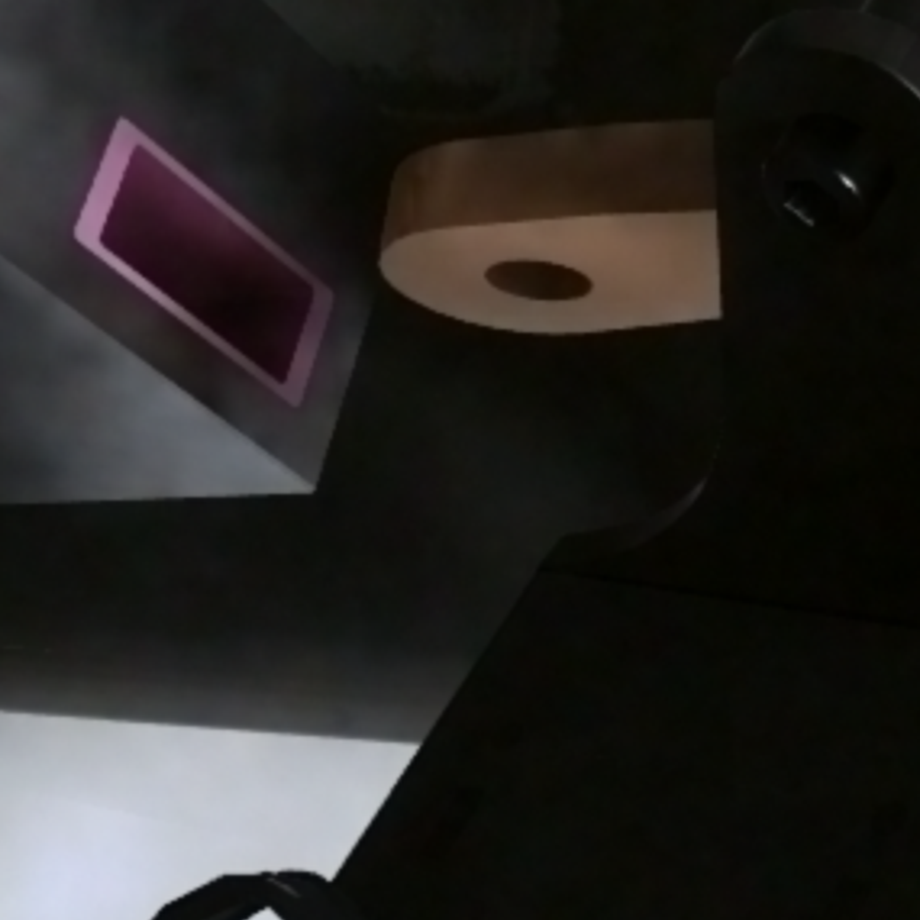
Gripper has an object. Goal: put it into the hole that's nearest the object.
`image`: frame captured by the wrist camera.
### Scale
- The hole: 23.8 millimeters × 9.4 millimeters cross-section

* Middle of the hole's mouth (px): (212, 266)
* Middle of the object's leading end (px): (409, 252)
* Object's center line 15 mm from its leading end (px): (560, 235)
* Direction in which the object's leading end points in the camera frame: [-0.84, 0.13, 0.52]
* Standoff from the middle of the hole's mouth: 9.7 mm
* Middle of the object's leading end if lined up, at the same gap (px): (300, 256)
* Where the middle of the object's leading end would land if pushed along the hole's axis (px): (322, 262)
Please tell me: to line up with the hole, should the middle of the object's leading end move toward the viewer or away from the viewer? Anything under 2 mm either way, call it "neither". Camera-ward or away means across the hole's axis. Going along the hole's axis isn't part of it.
Toward
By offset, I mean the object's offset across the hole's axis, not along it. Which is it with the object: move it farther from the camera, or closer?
Move it closer to the camera, 13.8 mm.
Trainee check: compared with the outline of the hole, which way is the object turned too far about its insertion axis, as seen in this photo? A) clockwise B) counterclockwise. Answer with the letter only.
B
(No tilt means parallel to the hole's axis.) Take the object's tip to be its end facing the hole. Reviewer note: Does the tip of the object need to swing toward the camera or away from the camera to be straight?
The tip needs to swing 4° away from the camera.
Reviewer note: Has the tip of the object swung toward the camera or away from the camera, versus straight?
The tip has swung 4° toward the camera.
